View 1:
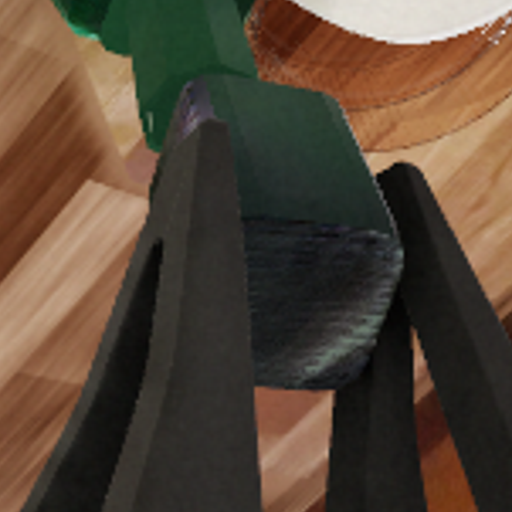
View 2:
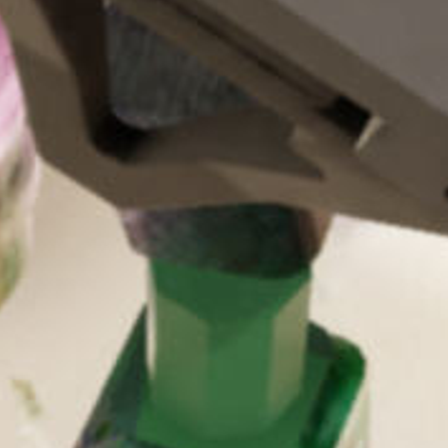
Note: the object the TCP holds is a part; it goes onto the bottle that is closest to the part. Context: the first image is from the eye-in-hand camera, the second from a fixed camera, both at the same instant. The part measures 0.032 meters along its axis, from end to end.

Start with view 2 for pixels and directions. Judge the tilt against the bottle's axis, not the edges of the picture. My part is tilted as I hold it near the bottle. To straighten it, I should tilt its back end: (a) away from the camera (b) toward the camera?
a

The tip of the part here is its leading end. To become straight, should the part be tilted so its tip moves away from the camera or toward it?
It should be tilted so its tip moves toward the camera.

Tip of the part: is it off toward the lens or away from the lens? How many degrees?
Away from the lens, 2°

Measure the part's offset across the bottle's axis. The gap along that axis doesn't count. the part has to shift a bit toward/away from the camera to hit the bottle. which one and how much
toward, 6.0 mm

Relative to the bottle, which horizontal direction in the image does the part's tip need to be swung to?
Left

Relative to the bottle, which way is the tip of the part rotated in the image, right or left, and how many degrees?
Right, 13 degrees

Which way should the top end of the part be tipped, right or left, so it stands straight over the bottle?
It should be tipped right.

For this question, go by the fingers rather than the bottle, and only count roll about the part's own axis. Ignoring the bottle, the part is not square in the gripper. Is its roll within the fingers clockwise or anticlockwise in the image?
Anticlockwise

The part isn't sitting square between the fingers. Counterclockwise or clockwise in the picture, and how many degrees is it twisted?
Counterclockwise, 5°

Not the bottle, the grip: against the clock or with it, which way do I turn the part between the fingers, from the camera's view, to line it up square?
with

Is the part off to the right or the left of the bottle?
It's off to the right.

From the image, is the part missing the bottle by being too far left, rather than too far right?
No
